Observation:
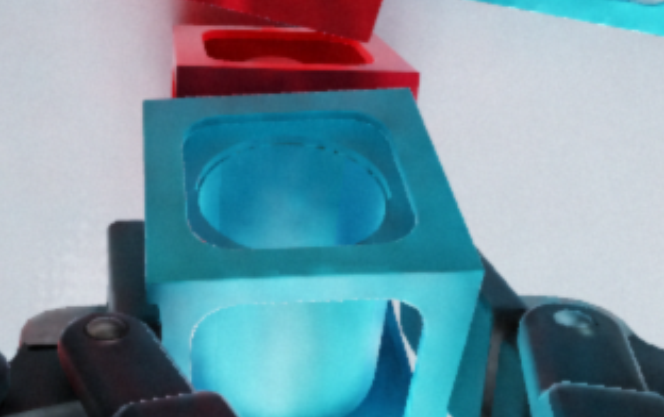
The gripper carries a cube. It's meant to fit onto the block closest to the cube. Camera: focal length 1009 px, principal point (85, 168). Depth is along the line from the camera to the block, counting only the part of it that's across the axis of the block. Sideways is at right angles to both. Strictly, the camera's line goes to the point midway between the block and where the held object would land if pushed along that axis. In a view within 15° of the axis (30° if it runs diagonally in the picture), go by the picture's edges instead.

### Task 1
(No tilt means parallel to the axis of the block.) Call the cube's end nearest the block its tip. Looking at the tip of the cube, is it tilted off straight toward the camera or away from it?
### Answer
Toward

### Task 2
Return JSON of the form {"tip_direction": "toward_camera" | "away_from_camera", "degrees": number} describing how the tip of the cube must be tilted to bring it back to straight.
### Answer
{"tip_direction": "away_from_camera", "degrees": 19}

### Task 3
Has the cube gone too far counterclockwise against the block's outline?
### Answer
Yes

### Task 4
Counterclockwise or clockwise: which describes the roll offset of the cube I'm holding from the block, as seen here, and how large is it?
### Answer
Counterclockwise, 2°.

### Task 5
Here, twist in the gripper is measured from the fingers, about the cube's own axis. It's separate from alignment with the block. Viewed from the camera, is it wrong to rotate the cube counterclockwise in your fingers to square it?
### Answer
Yes

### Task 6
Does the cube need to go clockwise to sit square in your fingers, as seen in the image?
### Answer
Yes

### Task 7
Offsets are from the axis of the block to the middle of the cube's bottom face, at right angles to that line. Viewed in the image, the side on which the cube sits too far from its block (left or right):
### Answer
Left

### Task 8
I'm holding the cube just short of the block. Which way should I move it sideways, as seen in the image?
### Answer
Right.

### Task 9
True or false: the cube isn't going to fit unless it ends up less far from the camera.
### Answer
False

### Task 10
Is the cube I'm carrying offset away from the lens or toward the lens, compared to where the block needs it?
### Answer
It's offset toward the lens.
